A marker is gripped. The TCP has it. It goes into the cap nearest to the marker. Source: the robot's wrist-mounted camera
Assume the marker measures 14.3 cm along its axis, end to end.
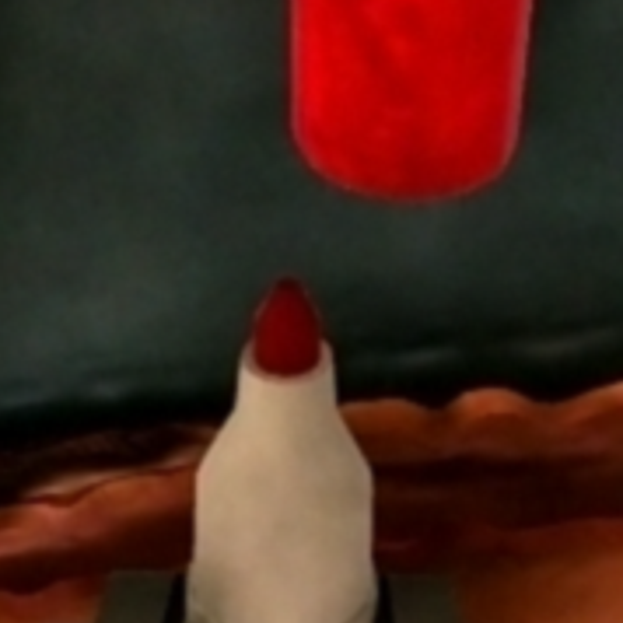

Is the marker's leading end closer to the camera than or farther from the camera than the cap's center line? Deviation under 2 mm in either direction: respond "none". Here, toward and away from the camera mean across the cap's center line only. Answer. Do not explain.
Closer
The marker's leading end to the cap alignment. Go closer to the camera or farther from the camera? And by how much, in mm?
2.9 mm farther
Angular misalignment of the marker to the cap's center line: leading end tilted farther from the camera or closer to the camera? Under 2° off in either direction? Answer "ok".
Farther
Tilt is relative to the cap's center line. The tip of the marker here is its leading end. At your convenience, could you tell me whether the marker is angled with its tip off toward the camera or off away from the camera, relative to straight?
Away
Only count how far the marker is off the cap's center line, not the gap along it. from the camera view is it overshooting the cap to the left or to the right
to the left
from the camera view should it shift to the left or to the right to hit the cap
to the right
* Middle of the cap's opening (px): (405, 132)
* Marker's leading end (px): (288, 284)
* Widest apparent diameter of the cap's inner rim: 197 px
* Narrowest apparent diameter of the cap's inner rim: 116 px
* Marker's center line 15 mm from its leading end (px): (284, 459)
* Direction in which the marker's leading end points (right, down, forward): [0.03, -0.90, -0.44]
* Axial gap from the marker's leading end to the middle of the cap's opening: 11.0 mm
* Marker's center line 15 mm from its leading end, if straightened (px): (286, 442)
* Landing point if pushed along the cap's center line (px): (290, 155)
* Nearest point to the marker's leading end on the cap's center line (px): (398, 260)
